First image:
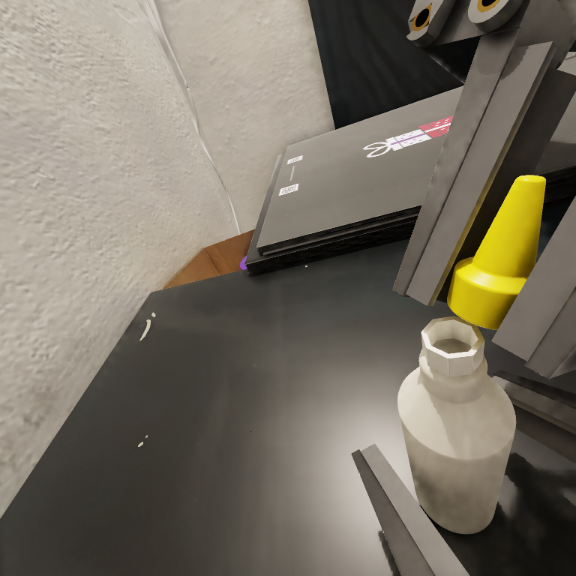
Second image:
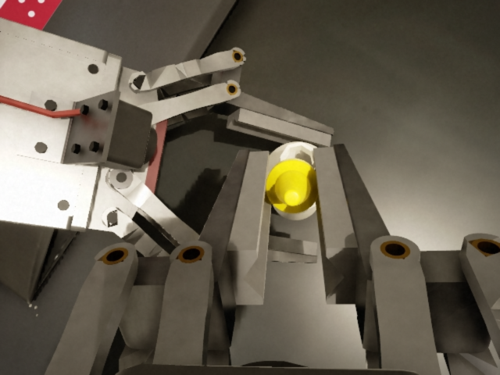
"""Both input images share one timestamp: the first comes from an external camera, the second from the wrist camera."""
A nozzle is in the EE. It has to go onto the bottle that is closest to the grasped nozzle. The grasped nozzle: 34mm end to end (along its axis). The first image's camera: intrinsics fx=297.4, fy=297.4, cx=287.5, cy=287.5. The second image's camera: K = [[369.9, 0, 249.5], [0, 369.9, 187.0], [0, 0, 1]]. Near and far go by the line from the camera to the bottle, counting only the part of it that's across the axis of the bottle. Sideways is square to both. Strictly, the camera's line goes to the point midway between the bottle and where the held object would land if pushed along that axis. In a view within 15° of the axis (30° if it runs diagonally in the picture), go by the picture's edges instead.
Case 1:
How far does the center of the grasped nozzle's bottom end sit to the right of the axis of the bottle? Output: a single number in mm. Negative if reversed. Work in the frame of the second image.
-2.6
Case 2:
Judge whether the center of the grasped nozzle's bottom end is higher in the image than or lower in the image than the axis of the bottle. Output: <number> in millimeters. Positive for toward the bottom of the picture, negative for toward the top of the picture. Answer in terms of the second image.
10.4
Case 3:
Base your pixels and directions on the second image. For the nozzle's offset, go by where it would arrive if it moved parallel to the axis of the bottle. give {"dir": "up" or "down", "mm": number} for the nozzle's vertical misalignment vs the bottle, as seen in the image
{"dir": "down", "mm": 10.4}
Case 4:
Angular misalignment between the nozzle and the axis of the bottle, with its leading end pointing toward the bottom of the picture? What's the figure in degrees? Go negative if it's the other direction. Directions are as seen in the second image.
-16
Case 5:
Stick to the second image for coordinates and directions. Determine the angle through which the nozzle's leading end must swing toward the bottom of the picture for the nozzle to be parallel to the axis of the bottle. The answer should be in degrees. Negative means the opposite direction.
16
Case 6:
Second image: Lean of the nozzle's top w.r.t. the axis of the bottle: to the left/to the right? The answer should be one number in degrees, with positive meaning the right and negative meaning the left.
-1
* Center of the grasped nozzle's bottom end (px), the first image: [487, 309]
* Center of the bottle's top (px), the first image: [451, 336]
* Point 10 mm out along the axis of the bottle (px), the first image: [451, 310]
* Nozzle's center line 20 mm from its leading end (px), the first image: [510, 239]
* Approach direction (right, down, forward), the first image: [0.32, 0.75, 0.57]
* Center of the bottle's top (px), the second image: [298, 159]
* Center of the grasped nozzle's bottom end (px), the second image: [292, 183]
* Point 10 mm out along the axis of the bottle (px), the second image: [299, 154]
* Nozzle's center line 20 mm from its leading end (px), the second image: [292, 190]
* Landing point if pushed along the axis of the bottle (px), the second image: [292, 184]
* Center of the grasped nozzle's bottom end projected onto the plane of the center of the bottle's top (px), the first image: [486, 320]
